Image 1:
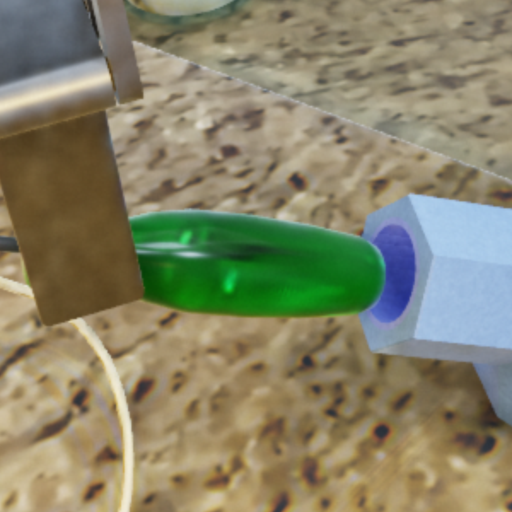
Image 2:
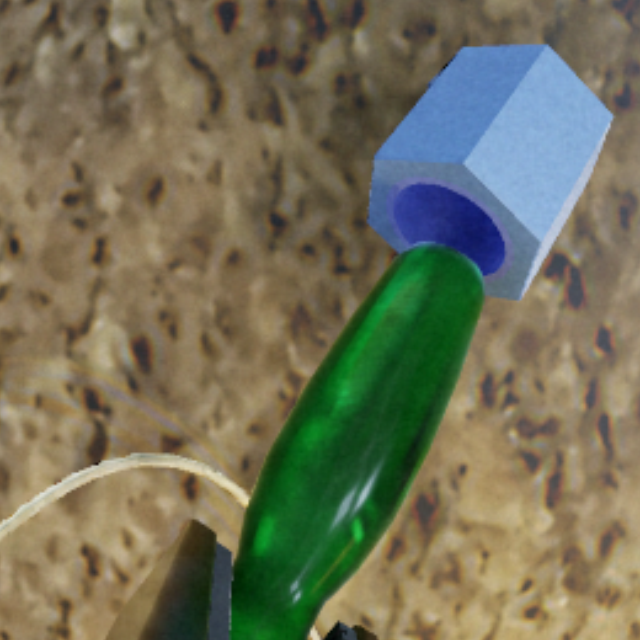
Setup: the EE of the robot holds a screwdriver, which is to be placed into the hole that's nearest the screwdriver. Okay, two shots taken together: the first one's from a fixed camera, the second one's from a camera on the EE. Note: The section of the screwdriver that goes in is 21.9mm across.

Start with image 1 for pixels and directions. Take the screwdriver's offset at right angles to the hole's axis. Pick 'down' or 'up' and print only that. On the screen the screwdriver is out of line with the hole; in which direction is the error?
down
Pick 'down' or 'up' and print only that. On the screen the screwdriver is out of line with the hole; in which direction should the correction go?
up
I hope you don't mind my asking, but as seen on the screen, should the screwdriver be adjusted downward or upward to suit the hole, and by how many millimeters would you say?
Upward, 1.5 mm
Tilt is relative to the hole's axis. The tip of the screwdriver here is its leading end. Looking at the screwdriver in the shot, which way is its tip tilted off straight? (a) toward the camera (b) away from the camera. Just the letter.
b
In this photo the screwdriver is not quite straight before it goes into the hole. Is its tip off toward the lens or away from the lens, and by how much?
Away from the lens, 5°
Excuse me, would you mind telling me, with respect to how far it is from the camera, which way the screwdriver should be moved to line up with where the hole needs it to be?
Farther from the camera
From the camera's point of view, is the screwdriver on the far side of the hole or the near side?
The near side
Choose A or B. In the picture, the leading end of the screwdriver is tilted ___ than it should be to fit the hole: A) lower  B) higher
B
